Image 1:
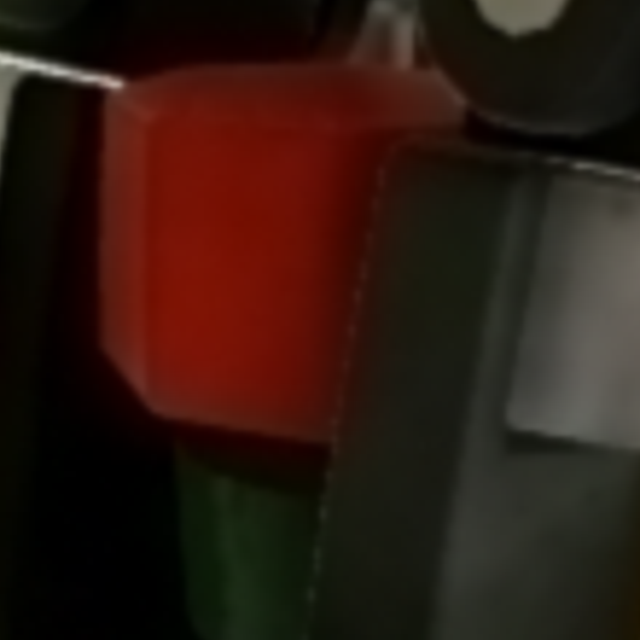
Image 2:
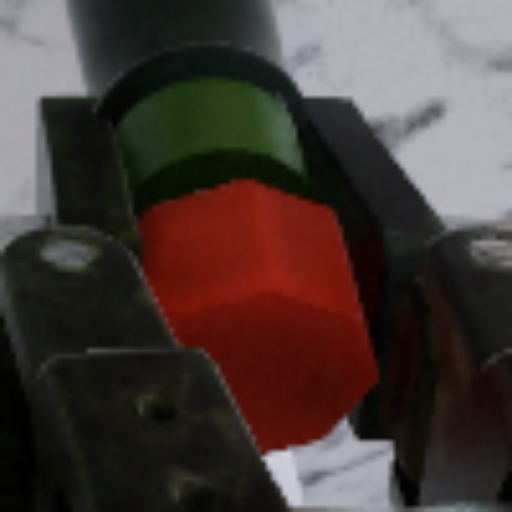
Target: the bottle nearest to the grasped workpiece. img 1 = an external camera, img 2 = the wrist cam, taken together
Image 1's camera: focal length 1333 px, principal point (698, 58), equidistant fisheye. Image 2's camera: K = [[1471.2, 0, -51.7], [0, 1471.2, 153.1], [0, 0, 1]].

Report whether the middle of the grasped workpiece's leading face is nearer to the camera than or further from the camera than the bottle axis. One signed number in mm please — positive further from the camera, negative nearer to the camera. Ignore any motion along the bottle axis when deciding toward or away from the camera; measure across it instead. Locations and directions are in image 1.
-1.9
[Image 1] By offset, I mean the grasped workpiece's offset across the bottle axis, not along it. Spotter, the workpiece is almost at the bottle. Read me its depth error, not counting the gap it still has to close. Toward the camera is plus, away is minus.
+1.9 mm
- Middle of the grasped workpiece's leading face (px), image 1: (328, 354)
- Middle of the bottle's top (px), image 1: (348, 419)
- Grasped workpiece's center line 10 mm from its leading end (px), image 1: (327, 174)
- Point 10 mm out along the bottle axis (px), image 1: (346, 251)
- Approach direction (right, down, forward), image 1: [-0.06, 0.99, 0.13]
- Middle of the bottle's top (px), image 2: (217, 226)
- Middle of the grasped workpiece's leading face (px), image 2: (227, 274)
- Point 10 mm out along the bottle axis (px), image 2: (233, 296)
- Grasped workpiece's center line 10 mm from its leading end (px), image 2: (244, 347)
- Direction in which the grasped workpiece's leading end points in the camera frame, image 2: [-0.01, -0.62, 0.78]
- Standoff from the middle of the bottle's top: 4.8 mm
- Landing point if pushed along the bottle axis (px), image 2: (220, 242)
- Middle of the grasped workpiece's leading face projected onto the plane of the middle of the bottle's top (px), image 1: (330, 433)
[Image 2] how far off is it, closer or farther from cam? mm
farther, 2.2 mm
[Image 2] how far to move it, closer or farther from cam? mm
closer, 2.2 mm
